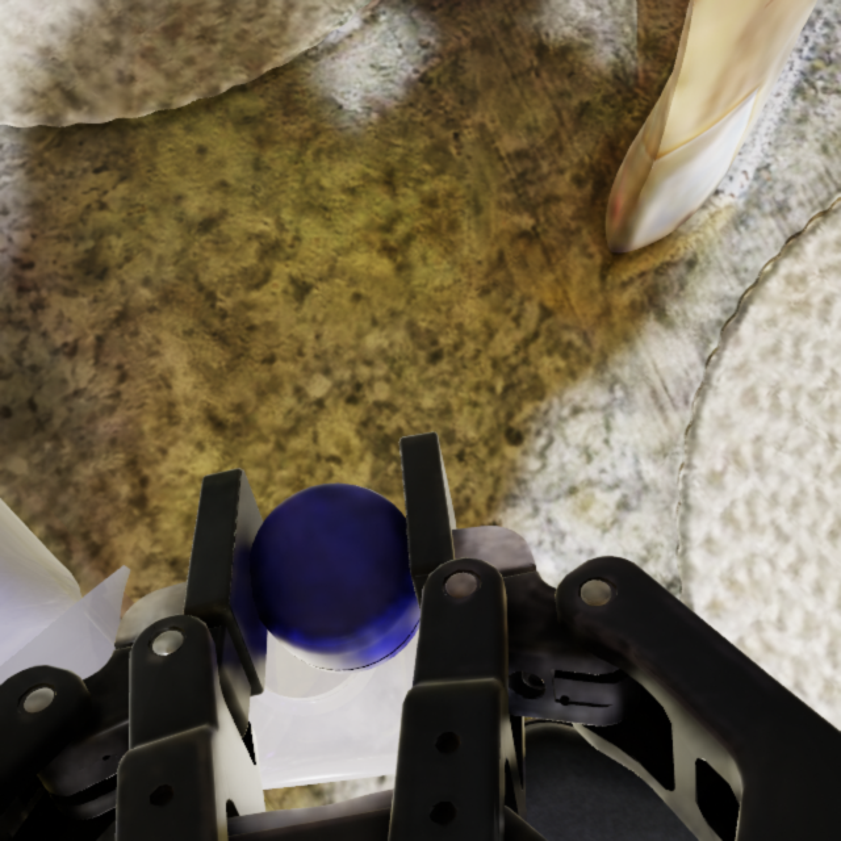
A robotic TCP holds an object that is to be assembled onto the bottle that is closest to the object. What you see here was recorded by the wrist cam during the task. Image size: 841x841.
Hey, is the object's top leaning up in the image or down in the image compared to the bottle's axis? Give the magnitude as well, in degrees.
7 degrees up

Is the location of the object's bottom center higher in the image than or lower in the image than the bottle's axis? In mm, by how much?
6.4 mm higher

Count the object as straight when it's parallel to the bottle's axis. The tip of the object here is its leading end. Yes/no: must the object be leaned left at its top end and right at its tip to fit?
no

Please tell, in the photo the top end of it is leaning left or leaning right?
left

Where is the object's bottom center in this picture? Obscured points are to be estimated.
[348, 589]

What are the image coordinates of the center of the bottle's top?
[301, 626]

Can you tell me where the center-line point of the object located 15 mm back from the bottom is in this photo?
[333, 569]

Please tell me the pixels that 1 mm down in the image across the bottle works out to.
5.4

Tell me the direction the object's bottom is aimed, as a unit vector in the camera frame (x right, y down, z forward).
[0.11, 0.40, 0.91]

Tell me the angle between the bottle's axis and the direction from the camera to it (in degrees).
6

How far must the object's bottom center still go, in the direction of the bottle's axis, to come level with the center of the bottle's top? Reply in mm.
Hard to tell from nearly end-on: roughly 0 to 9 mm. A side view would help.

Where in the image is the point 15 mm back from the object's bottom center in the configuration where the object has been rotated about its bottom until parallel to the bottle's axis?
[347, 579]

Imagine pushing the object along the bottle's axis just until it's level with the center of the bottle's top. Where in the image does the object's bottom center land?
[349, 592]
